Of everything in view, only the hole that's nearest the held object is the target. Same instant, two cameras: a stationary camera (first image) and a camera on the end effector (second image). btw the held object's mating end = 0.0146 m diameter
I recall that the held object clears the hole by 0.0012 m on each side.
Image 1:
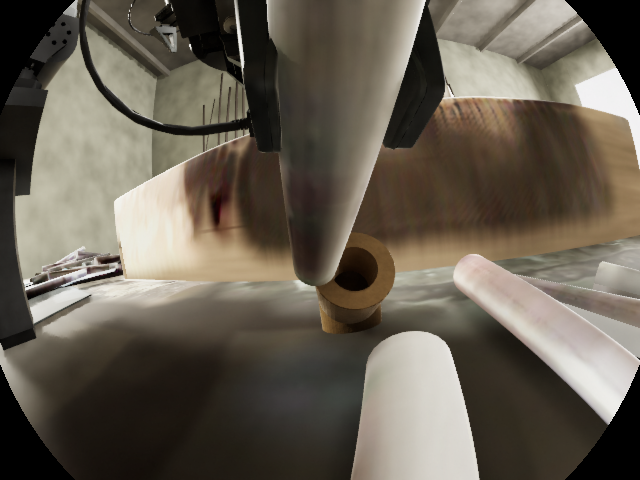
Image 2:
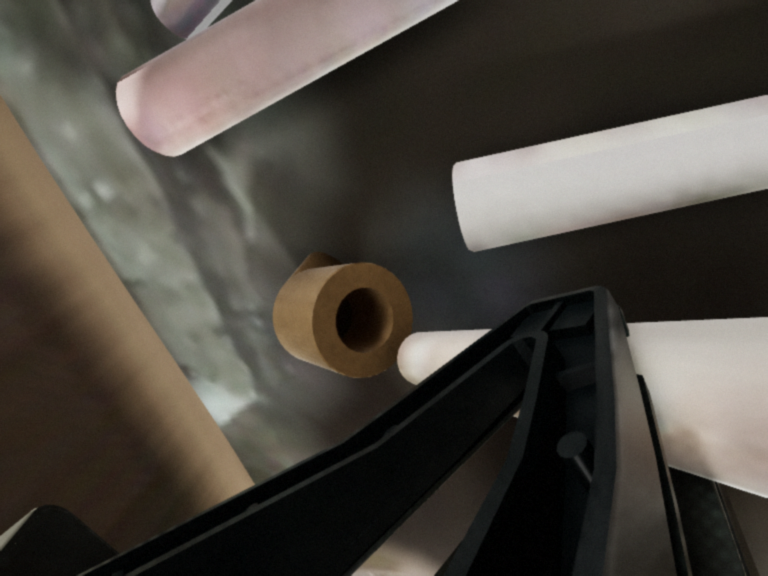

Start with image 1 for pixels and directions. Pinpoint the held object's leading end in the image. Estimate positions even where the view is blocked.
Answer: [314, 267]
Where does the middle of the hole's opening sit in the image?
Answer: [354, 268]
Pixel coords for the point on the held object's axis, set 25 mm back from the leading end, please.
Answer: [320, 219]
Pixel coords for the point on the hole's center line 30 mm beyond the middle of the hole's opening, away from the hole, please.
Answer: [363, 221]
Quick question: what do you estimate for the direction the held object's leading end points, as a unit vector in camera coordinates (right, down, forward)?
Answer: [-0.07, 0.53, 0.84]
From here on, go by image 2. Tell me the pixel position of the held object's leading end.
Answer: [419, 358]
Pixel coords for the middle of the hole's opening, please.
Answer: [365, 320]
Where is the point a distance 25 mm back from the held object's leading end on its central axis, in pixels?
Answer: [478, 366]
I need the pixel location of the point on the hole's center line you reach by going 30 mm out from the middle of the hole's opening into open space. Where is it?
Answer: [435, 327]
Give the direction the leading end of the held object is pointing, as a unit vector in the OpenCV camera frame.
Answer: [-0.41, 0.08, 0.91]
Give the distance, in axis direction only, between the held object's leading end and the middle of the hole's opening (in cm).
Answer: 1.0
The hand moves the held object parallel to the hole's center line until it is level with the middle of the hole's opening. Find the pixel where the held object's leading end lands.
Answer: [398, 353]
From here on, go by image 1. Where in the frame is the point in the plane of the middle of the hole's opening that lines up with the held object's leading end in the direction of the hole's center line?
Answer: [316, 278]
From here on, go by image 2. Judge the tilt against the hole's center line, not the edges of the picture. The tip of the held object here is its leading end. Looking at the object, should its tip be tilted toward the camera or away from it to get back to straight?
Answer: toward
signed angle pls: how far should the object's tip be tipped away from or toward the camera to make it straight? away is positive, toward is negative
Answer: -7°
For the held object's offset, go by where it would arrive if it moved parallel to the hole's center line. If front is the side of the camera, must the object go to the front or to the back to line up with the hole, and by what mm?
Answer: To the front, 12 mm.
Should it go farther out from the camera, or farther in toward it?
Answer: Farther in toward the camera, 12 mm.
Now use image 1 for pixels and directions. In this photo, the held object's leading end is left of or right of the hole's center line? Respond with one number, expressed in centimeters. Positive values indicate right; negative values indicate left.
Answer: -1.3
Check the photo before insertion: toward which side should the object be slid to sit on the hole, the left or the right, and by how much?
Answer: The right, 13 mm
